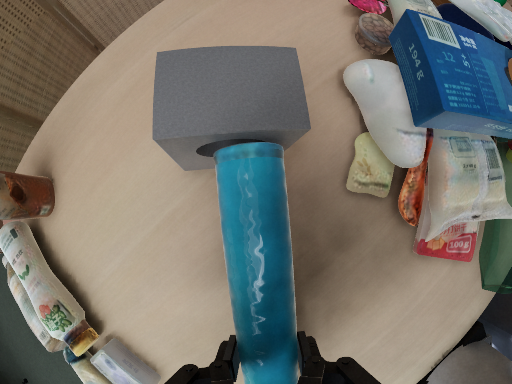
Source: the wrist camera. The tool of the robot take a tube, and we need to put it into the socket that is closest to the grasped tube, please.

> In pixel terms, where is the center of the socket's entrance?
(232, 149)

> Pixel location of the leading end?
(248, 149)

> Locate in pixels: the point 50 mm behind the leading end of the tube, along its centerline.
(255, 224)

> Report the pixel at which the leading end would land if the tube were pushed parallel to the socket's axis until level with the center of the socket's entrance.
(247, 147)

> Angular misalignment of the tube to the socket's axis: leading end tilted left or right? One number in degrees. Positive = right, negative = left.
0

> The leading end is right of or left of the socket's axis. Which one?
Right

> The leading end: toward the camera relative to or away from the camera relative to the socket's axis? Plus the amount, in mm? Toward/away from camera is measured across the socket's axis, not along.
Unclear from this view: probably between 9.0 mm toward and 4.0 mm away. I'd look again from closer, or from another side.
